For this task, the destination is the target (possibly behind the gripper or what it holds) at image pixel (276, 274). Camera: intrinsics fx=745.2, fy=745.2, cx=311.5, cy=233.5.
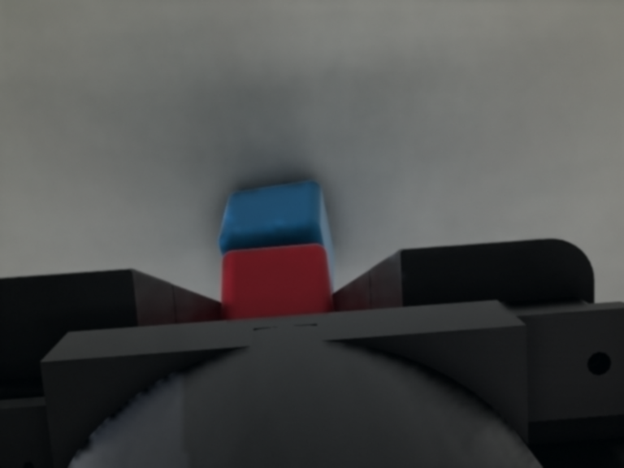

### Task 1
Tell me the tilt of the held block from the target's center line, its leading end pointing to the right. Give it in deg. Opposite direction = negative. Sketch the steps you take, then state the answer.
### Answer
Leading end at x=277, y=281
10 mm back along its center line: x=279, y=311
If it were straight, that would be at x=274, y=305
The difference has a component of 4.8 px to the right
At about 4.19 px/mm, that's 4.8 / 4.19 = 1.1 mm
Its rear end leans asin(1.1 / 10) = 6° that way, so its leading end points to the left
=> -6
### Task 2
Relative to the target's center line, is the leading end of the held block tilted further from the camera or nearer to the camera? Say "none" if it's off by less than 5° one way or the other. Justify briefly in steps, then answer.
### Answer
If it were straight, the held block would be seen about 35° from end-on
It's seen about 45° from end-on
Its rear end leans 45 - 35 = 10° further from the camera, so its leading end points nearer to the camera
=> nearer
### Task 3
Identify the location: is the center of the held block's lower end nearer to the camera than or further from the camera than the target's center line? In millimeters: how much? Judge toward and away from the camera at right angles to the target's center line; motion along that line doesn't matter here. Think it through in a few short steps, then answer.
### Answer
Leading end at x=277, y=281, target at x=276, y=274
Gap along the axis ≈ 5.5 mm
Pushed straight on, it lands at x=278, y=268
Its miss has a component of 5.8 px nearer to the camera
Scale that way ≈ 3.22 px/mm
Offset = 5.8 / 3.22 = 1.8 mm
=> 1.8 mm nearer
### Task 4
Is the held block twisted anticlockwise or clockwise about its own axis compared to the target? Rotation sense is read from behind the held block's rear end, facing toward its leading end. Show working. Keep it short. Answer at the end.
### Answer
Across its leading end, its midline runs from x=228, y=285 to x=326, y=277
Matched to the target, that would run from x=229, y=289 to x=325, y=272
So it's rolled about 8° clockwise
=> clockwise
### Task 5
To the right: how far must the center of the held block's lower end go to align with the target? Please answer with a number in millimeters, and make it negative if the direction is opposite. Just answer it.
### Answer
-0.4
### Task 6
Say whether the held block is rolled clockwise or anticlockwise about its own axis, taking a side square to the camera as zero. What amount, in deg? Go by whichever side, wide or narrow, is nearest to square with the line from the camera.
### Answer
2° anticlockwise
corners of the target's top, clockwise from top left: x=217, y=241, x=316, y=226, x=333, y=306, x=239, y=318
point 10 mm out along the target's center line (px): x=274, y=297
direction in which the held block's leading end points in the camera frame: [-0.07, -0.66, 0.74]
